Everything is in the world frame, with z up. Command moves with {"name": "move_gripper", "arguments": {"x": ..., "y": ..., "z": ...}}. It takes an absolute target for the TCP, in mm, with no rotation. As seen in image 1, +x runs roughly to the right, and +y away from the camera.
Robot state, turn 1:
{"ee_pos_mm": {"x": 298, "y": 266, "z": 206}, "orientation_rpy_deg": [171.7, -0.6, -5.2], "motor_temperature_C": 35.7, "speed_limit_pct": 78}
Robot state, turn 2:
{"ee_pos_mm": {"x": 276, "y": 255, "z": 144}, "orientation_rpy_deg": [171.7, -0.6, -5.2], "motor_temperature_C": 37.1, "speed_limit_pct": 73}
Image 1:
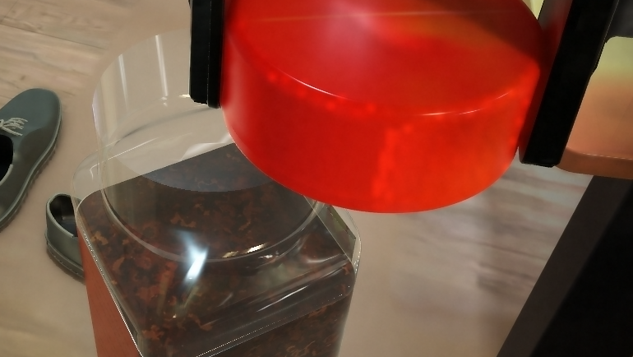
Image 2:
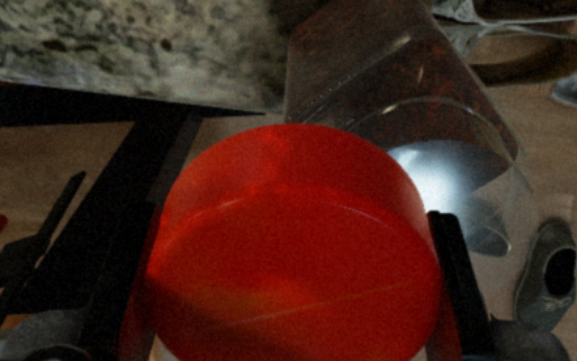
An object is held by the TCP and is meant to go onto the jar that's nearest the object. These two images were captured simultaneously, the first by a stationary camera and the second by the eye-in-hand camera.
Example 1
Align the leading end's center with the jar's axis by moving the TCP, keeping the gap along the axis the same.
{"name": "move_gripper", "arguments": {"x": 245, "y": 265, "z": 144}}
